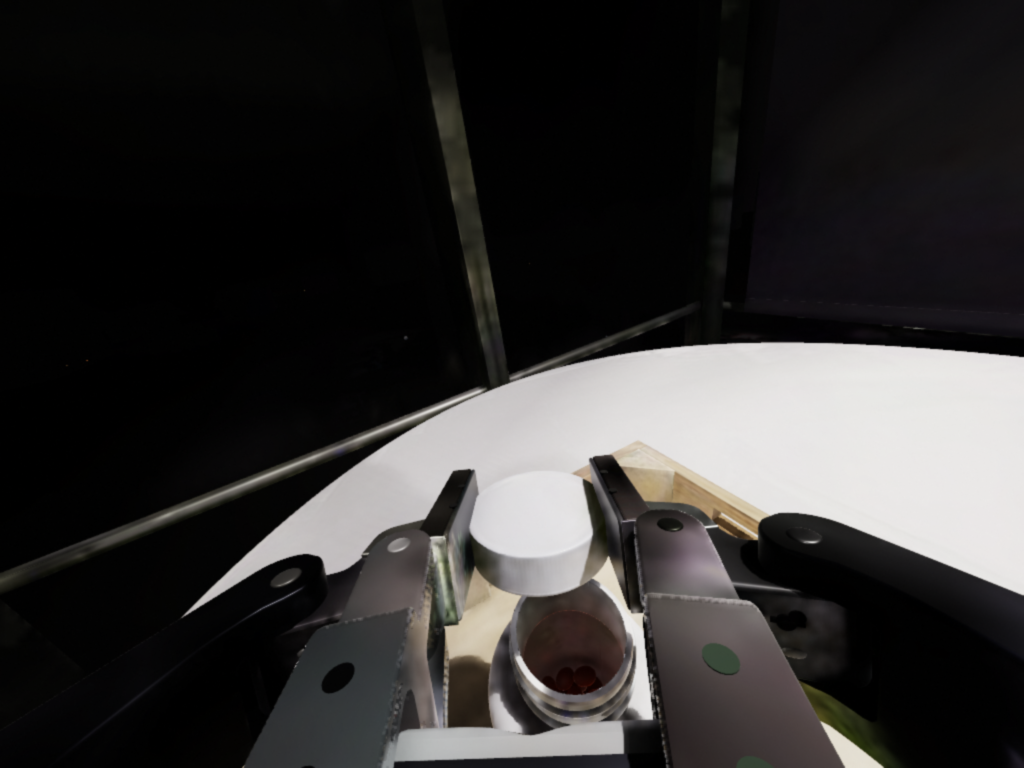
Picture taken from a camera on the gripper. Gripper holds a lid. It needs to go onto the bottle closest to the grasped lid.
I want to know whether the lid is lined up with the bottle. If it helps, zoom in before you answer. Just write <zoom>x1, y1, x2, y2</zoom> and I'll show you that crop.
<zoom>340, 418, 690, 768</zoom>
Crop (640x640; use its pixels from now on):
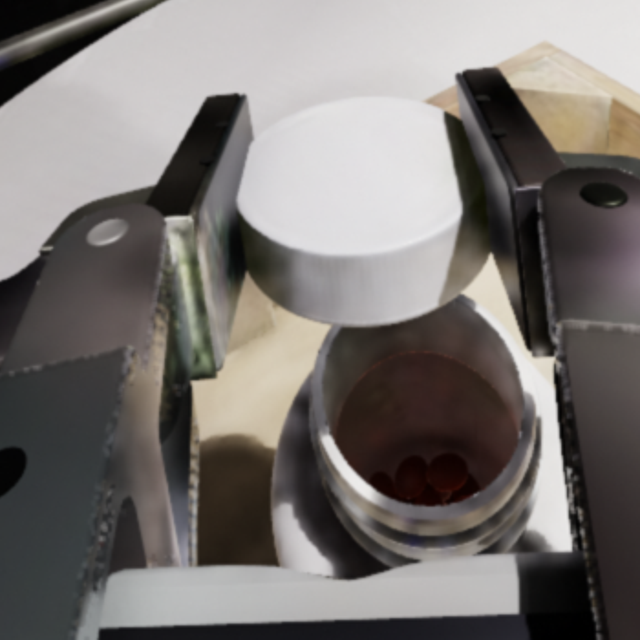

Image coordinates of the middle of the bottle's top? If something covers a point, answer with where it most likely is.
[419, 382]

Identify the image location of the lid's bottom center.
[365, 221]

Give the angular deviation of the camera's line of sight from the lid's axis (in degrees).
51 degrees

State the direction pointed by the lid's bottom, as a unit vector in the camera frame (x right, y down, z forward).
[0.13, 0.96, 0.24]

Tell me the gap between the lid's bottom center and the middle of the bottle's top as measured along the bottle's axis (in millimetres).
23 mm

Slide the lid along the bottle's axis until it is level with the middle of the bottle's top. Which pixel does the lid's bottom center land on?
[378, 314]

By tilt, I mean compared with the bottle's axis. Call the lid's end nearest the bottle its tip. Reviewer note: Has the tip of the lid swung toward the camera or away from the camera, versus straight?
The tip has swung 10° toward the camera.

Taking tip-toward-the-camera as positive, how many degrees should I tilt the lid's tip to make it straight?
-10 degrees

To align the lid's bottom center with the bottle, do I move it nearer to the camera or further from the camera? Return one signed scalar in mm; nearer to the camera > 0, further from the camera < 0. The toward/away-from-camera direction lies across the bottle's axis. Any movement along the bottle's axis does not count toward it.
12
